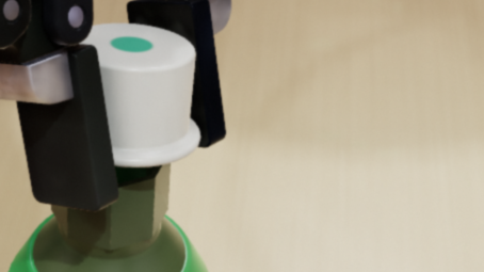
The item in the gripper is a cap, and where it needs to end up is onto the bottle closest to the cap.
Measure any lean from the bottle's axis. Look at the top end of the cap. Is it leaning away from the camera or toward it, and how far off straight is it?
Away from the camera, 14 degrees
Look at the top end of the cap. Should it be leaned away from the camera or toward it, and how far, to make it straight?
Toward the camera, 14 degrees
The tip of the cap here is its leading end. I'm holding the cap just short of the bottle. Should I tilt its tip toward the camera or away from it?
Away from the camera.
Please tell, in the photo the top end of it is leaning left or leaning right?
right
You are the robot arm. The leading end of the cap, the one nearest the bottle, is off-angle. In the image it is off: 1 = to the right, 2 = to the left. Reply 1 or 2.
2
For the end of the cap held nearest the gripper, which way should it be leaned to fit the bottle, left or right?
left
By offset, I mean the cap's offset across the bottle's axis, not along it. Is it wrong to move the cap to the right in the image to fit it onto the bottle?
Yes
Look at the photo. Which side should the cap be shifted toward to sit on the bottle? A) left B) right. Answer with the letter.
A
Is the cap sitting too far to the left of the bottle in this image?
No
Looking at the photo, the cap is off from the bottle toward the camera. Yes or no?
Yes
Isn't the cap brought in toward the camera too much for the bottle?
Yes
